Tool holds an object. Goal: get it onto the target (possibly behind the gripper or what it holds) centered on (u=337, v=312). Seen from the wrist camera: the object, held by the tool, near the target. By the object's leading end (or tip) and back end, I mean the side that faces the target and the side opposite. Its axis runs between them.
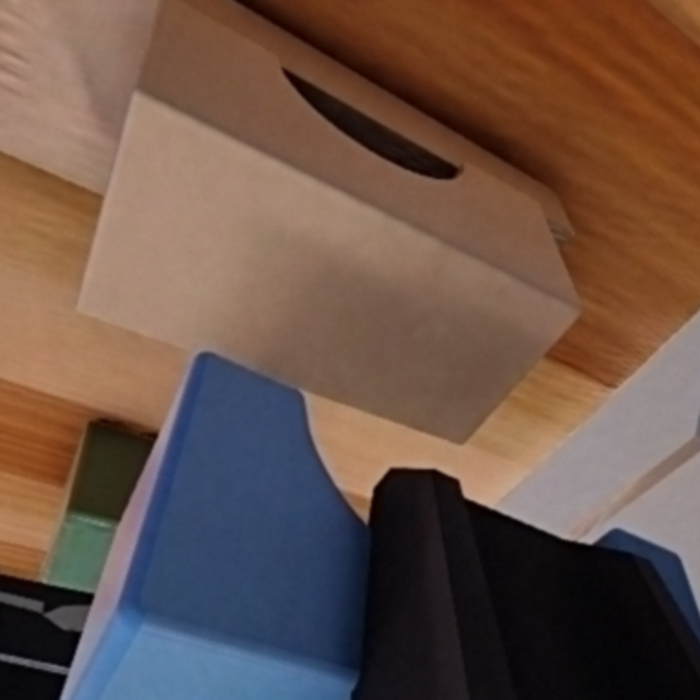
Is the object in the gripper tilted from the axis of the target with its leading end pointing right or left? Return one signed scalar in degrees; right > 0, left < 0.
5
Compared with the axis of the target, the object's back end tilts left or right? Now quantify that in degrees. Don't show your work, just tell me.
Left, 5°
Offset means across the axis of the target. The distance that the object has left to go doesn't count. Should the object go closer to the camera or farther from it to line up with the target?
Closer
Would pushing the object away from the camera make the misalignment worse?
Yes
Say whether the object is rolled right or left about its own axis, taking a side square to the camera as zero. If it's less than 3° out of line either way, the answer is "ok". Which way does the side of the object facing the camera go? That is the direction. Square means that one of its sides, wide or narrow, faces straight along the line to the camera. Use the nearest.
Right
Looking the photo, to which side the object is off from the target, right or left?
Right
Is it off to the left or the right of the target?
right
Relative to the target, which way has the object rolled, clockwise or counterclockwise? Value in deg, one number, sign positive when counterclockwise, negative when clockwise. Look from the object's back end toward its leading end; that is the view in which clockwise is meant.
0
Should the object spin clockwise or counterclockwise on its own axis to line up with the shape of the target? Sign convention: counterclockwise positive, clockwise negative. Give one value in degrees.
0
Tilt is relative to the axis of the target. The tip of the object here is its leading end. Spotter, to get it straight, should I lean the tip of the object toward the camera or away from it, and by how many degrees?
Toward the camera, 3°
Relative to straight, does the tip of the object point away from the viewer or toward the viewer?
away
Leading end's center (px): (404, 537)
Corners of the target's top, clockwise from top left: (128, 83), (589, 311), (463, 450), (70, 314)
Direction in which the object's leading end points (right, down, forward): [0.02, -0.76, 0.65]
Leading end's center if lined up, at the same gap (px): (351, 483)
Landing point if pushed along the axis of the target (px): (382, 371)
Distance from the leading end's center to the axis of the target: 12 mm
